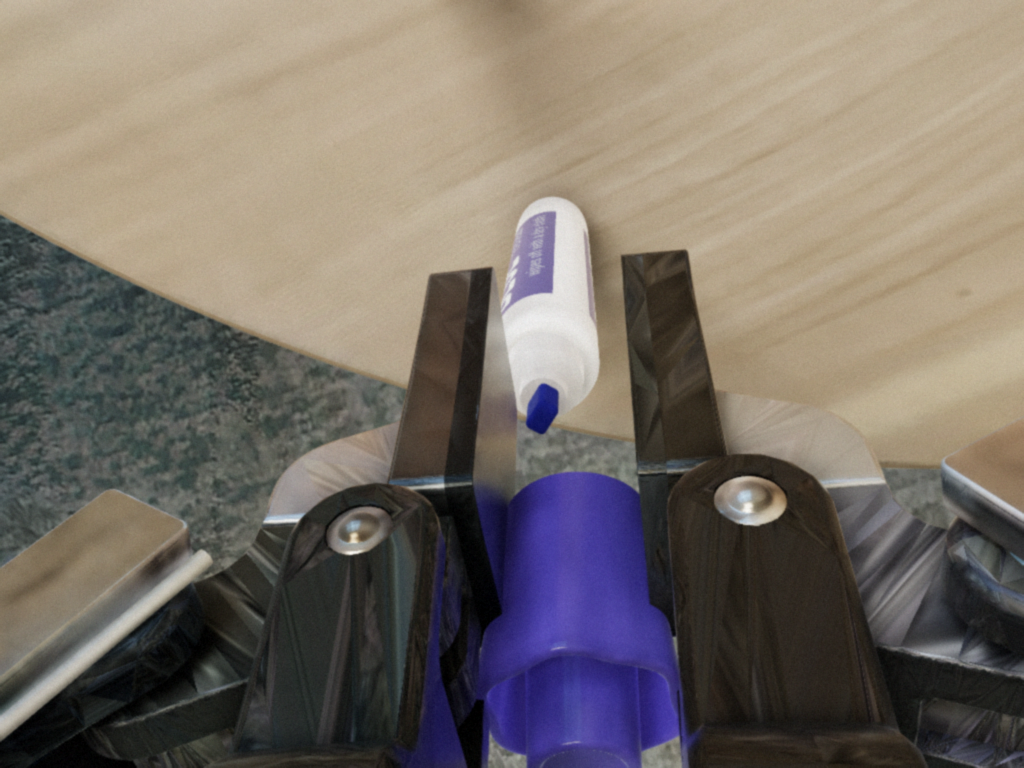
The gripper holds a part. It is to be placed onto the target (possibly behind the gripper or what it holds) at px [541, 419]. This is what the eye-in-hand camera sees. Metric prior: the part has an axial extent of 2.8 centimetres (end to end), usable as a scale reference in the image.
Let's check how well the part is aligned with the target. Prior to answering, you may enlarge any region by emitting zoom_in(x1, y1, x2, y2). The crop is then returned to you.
zoom_in(260, 158, 870, 768)
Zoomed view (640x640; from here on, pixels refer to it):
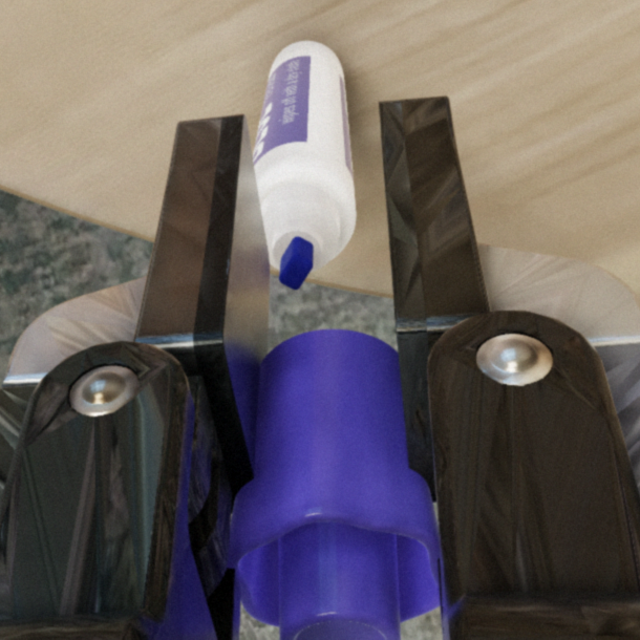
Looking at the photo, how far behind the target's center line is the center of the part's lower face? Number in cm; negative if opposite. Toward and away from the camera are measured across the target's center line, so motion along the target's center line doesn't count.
-0.29
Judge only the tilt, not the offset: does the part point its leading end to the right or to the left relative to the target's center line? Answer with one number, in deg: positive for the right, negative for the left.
-1
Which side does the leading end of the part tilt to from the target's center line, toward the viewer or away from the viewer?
toward
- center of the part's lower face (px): [332, 381]
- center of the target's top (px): [295, 274]
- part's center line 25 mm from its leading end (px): [339, 608]
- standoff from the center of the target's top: 3.24 cm
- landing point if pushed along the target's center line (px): [329, 255]
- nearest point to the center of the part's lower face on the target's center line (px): [288, 404]
